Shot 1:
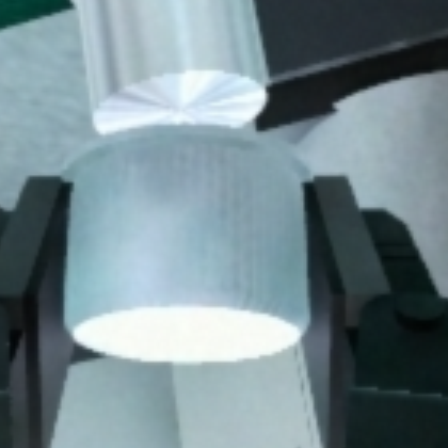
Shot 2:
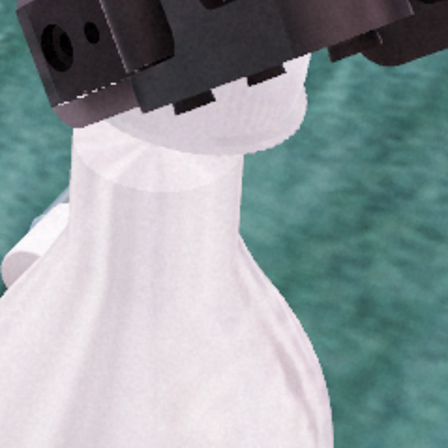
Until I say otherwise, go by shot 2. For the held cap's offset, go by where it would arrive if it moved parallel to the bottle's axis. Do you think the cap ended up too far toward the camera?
Yes
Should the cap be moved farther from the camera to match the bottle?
Yes
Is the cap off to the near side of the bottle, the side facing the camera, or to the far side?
near
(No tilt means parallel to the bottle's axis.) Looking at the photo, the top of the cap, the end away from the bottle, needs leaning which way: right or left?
left
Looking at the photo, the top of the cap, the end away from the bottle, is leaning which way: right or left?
right
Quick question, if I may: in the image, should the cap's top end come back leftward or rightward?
It should come back 7° leftward.
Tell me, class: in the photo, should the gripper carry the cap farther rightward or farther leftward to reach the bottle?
It should carry it farther leftward.
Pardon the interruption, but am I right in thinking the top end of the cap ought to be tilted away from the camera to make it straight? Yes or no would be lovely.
No
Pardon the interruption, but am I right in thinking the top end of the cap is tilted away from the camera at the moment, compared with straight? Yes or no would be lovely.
Yes
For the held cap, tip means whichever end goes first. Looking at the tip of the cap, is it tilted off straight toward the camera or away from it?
Toward
